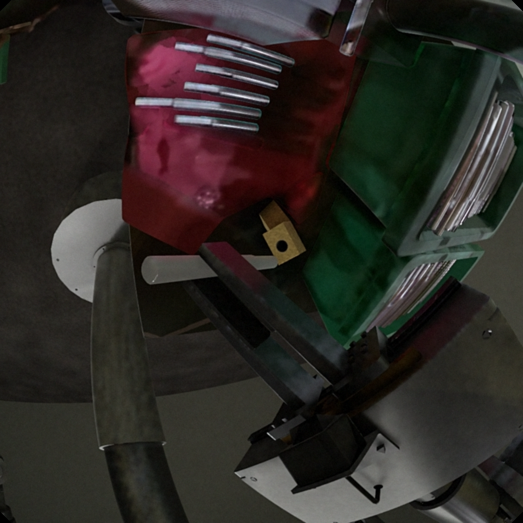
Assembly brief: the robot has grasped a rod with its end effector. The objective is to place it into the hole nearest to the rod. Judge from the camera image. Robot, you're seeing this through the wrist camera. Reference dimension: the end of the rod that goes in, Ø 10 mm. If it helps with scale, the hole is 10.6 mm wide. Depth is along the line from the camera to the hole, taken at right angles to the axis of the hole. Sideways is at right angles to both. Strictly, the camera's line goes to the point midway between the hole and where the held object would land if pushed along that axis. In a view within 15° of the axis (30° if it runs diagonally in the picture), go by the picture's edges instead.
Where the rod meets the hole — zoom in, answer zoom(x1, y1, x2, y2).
zoom(210, 210, 310, 310)
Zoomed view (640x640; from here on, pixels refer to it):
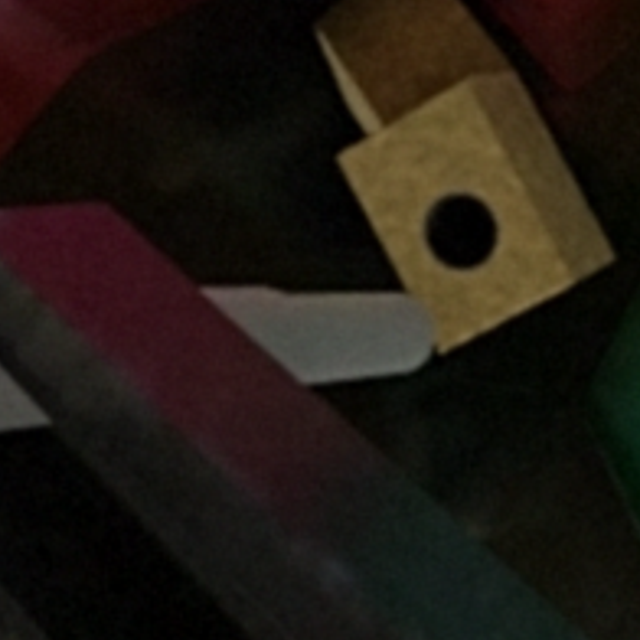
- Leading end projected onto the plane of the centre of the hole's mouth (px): (471, 298)
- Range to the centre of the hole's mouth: 22.7 cm
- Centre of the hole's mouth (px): (460, 231)
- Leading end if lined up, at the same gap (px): (390, 258)
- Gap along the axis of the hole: 25.9 mm
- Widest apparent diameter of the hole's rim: 74 px
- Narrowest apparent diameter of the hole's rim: 68 px
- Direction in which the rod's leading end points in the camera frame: [0.44, -0.03, 0.90]
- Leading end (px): (402, 332)
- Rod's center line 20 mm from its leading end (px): (333, 337)
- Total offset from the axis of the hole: 9.7 mm
